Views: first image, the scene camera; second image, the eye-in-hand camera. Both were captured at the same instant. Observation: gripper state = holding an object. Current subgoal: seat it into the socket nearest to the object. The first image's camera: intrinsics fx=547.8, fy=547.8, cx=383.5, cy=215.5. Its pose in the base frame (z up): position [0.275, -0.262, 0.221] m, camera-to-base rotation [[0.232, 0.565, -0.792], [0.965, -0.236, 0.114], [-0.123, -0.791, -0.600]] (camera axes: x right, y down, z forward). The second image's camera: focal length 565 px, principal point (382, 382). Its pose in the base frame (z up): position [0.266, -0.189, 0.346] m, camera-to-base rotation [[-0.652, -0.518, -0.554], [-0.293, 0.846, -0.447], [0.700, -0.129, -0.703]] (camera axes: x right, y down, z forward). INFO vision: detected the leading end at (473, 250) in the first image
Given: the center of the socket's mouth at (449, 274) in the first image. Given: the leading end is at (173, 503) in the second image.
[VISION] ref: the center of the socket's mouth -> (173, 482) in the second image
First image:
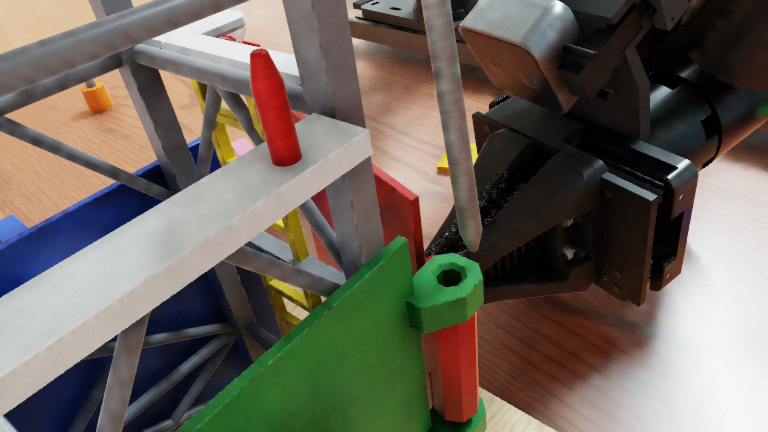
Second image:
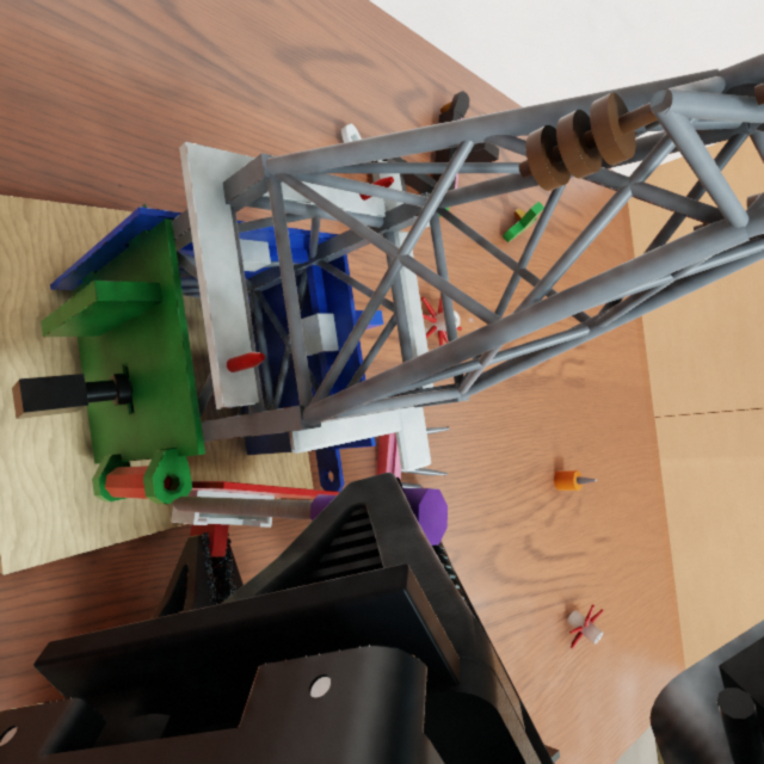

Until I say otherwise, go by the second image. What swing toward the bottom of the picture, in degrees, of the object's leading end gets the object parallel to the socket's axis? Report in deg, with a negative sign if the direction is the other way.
0
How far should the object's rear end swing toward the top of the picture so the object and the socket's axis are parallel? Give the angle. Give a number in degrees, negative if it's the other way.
0
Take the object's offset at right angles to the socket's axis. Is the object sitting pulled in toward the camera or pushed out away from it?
Pulled in toward the camera, 0.9 mm.
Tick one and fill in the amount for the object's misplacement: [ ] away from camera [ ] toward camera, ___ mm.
Toward camera, 0.9 mm
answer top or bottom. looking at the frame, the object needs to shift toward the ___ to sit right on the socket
top
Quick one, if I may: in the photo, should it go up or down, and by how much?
Up, 8.2 mm
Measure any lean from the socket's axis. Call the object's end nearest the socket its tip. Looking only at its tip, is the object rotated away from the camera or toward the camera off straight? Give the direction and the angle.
Toward the camera, 9°
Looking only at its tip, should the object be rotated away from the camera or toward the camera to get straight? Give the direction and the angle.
Away from the camera, 9°
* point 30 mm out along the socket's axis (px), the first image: (442, 180)
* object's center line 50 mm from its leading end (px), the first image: (445, 65)
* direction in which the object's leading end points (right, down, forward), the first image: [0.20, 0.85, 0.49]
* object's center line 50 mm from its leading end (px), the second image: (257, 507)
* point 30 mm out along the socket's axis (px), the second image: (208, 482)
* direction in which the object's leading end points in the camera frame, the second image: [-0.80, 0.10, 0.59]
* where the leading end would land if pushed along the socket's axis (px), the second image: (169, 503)
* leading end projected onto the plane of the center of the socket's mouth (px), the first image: (474, 261)
